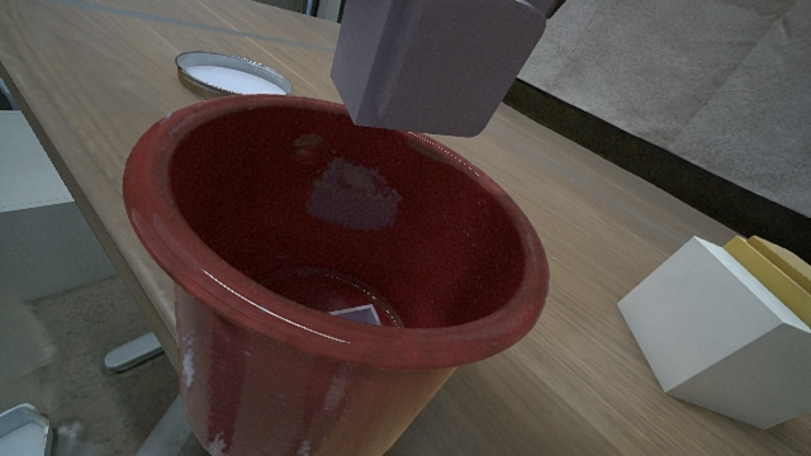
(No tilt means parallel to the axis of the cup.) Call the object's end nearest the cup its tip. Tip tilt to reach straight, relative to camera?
9° toward the camera.
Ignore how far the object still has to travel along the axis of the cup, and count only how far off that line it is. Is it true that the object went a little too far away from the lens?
Yes
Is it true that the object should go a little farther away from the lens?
No
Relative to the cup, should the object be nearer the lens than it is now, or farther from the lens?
Nearer
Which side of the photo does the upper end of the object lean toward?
The right.
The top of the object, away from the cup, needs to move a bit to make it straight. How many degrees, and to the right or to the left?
2° to the left
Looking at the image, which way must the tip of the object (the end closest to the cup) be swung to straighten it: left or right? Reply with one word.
right
